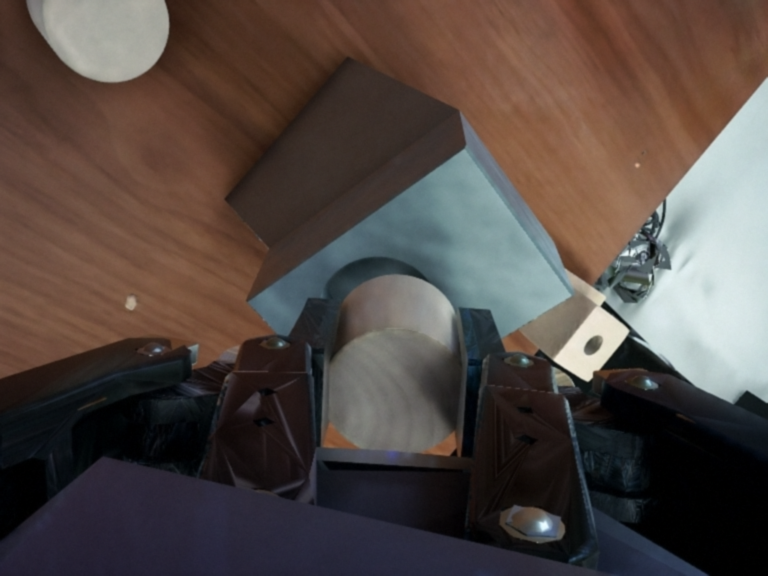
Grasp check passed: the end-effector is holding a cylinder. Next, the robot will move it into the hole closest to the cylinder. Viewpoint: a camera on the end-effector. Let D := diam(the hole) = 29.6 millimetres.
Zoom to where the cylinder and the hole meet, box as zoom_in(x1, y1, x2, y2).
zoom_in(250, 160, 540, 450)
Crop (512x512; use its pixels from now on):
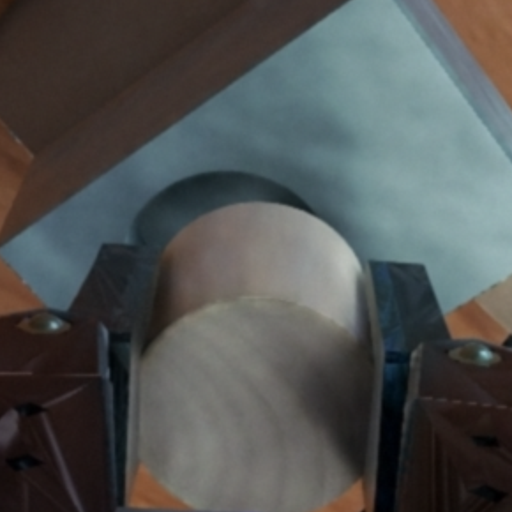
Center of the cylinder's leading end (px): (258, 302)
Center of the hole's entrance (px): (227, 265)
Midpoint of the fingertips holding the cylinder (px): (259, 328)
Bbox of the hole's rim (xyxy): [122, 170, 332, 354]
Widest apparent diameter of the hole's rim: 210 px
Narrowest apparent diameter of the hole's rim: 182 px
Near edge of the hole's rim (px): (234, 170)
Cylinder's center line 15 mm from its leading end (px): (255, 354)
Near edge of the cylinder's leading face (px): (267, 200)
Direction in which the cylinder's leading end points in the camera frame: [0.04, -0.36, 0.93]
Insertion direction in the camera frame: [0.04, -0.44, 0.89]
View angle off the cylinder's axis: 25 deg
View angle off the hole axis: 28 deg
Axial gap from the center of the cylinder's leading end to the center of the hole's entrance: 0.0135 m
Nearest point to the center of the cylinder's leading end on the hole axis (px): (222, 314)
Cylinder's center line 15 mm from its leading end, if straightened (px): (254, 364)
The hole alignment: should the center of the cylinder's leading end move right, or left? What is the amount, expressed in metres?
0.0046 m left
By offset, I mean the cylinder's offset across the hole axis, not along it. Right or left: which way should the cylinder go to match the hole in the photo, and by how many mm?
Left, 4.6 mm
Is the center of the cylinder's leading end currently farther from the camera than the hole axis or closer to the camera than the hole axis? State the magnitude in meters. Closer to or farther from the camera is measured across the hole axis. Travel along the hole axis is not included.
0.0021 m closer
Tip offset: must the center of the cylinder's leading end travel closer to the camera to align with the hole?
No
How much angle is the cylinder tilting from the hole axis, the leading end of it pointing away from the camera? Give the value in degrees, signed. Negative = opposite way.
5
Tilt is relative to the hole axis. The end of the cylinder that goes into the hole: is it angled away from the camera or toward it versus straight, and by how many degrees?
Away from the camera, 5°
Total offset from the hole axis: 0.0051 m
